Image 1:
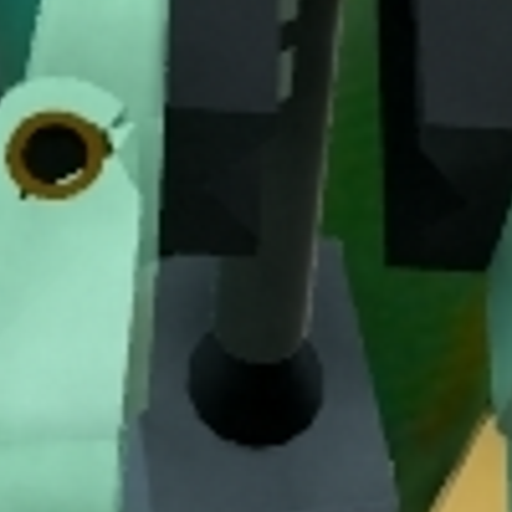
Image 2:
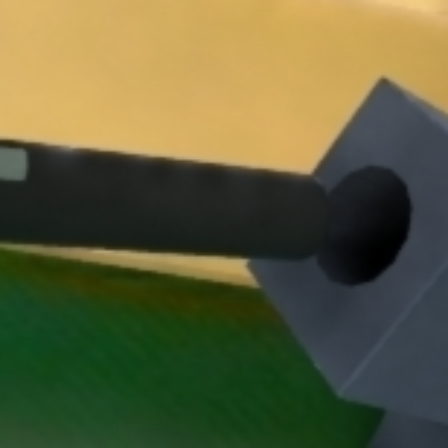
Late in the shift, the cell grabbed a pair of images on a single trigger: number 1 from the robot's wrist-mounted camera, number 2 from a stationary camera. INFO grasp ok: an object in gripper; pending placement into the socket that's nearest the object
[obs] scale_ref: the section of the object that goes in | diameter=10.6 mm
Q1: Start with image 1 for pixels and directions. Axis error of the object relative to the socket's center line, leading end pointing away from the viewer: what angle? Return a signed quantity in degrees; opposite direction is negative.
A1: -16

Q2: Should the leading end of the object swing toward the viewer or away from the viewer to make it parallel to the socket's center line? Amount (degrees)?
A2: Away, 16°

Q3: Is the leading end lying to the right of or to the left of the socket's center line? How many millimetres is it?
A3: 0 mm

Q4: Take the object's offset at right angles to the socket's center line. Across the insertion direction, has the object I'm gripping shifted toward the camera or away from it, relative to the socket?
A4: It has shifted away from the camera.

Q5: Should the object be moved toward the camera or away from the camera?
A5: toward the camera
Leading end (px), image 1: (259, 332)
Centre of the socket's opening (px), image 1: (255, 380)
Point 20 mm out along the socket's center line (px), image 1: (268, 287)
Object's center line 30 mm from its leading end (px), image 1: (279, 113)
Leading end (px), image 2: (310, 218)
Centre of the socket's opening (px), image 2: (360, 225)
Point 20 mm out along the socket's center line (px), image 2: (242, 176)
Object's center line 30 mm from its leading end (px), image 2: (69, 196)
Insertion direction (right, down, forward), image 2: [0.75, 0.25, 0.62]
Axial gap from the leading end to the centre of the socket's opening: 7 mm
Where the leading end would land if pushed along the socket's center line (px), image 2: (351, 235)
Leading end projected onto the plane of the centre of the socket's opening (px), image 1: (254, 366)
